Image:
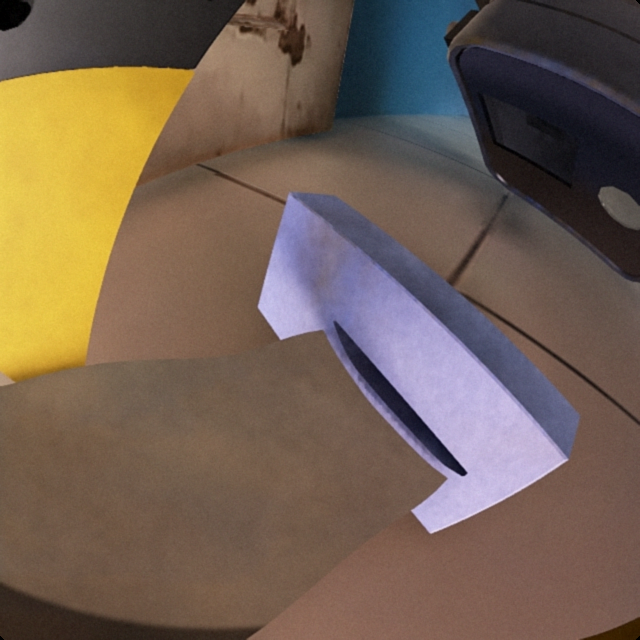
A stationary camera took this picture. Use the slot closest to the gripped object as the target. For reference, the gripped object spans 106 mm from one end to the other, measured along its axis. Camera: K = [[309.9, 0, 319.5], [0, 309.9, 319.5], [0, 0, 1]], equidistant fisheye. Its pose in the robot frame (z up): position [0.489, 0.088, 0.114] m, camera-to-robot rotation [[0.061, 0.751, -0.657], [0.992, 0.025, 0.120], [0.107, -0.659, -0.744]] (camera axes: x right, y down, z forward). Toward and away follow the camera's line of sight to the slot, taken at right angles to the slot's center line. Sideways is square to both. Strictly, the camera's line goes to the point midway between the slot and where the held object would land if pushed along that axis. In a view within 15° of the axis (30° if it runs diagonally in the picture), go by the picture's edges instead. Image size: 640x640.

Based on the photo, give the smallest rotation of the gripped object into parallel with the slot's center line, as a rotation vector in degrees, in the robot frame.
[7, 4, 1]
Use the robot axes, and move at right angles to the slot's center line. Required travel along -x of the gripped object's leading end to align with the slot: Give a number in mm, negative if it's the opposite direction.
-0.8
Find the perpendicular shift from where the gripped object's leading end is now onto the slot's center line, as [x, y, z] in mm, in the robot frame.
[0.8, 1.4, 3.2]
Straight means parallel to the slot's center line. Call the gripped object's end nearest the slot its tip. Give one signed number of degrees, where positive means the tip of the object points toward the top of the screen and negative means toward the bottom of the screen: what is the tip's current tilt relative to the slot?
-3
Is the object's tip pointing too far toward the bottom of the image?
Yes
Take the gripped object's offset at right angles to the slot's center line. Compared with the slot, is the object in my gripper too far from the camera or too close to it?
It's too far from the camera.
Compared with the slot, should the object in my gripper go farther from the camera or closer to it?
It should go closer to the camera.
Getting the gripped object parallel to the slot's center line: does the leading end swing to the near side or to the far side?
near side
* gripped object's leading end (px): (378, 404)
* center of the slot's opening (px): (391, 398)
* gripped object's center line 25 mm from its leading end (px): (311, 432)
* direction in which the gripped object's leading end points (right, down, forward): [0.73, -0.07, 0.68]
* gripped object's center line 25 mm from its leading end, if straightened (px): (307, 441)
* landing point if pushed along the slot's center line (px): (383, 401)
